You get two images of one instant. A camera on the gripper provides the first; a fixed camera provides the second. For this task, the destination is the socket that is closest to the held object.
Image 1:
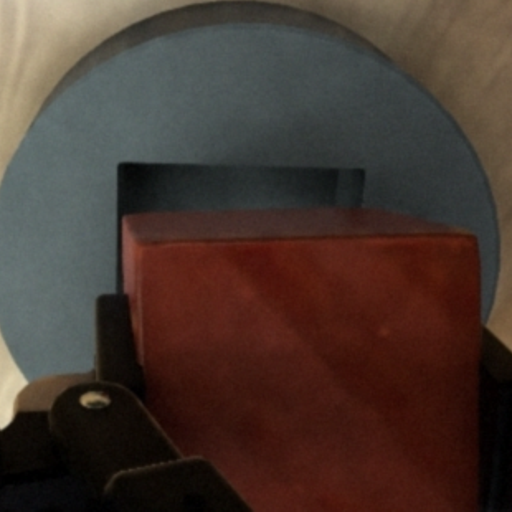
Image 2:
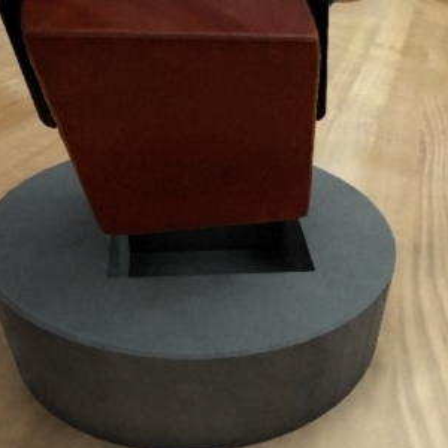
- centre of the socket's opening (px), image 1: [233, 277]
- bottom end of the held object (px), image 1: [247, 331]
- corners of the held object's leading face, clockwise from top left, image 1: [120, 212], [372, 205], [373, 449], [127, 454]
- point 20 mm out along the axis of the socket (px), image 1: [239, 319]
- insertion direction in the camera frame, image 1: [0.13, -0.35, 0.93]
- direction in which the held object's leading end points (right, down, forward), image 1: [0.05, -0.09, 0.99]
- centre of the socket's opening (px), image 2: [211, 221]
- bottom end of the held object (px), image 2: [201, 161]
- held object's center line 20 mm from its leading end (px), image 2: [191, 98]
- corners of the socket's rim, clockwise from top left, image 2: [119, 176], [286, 181], [315, 271], [104, 278]
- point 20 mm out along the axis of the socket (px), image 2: [209, 157]
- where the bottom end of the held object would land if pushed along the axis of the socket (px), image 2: [203, 213]
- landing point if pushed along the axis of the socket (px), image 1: [242, 296]
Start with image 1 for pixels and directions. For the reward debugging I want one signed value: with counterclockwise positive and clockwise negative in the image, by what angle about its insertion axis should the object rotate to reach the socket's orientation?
-3°
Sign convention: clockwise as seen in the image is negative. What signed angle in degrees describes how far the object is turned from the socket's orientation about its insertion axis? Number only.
3
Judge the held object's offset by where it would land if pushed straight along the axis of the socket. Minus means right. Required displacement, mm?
1.2 mm
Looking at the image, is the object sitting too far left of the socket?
No
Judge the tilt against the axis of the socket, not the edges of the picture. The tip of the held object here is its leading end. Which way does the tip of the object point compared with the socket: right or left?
Left
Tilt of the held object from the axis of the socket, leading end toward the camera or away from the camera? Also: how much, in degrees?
14° away
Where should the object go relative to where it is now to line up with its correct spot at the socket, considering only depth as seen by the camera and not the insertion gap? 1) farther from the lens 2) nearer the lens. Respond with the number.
2
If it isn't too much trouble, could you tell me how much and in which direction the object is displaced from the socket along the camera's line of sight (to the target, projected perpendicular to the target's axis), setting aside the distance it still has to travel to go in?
4.8 mm away from the camera
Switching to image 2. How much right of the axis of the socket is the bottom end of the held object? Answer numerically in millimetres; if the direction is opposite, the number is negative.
-2.2
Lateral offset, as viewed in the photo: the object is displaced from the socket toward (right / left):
Left
